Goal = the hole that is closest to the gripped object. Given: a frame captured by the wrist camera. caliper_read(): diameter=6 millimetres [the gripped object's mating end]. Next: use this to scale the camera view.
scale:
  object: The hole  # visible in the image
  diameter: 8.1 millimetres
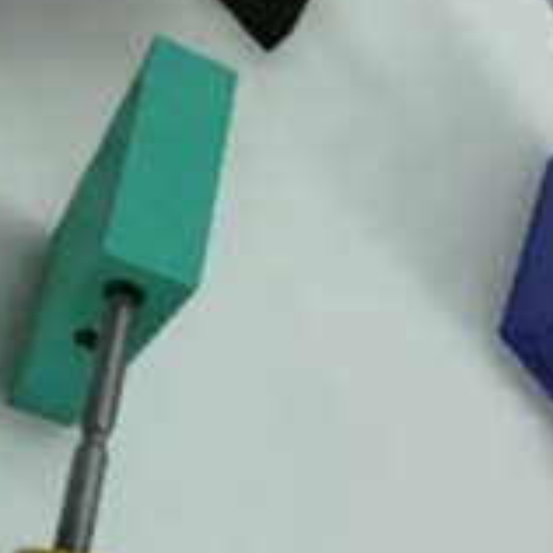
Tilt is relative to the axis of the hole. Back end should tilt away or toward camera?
toward

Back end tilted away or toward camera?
away
